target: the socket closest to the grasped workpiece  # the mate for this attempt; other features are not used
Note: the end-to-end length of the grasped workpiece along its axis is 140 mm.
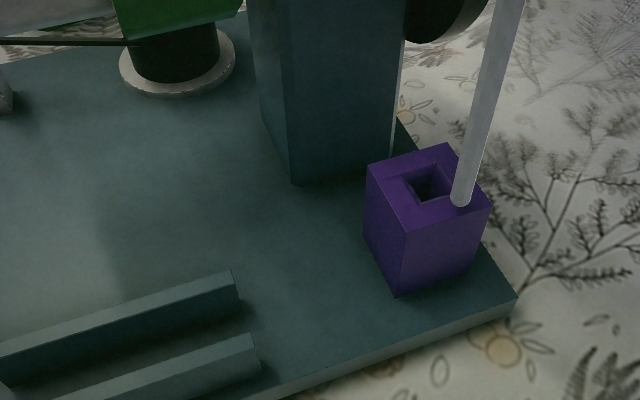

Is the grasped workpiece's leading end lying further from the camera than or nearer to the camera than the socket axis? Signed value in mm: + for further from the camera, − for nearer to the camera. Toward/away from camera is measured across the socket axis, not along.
-6.6
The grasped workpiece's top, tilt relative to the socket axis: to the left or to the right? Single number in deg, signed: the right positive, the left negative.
-1
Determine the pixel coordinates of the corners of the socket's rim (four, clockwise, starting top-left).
[401, 175], [436, 164], [456, 192], [419, 204]
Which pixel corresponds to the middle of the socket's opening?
[428, 184]
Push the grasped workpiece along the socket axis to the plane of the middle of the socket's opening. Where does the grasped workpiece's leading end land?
[457, 209]
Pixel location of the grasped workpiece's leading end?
[458, 203]
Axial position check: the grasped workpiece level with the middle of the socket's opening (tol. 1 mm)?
no
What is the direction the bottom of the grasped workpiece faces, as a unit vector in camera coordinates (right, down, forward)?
[0.03, 0.63, 0.77]
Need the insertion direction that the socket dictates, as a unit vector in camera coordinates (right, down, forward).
[0.02, 0.63, 0.78]
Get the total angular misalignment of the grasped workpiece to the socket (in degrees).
1
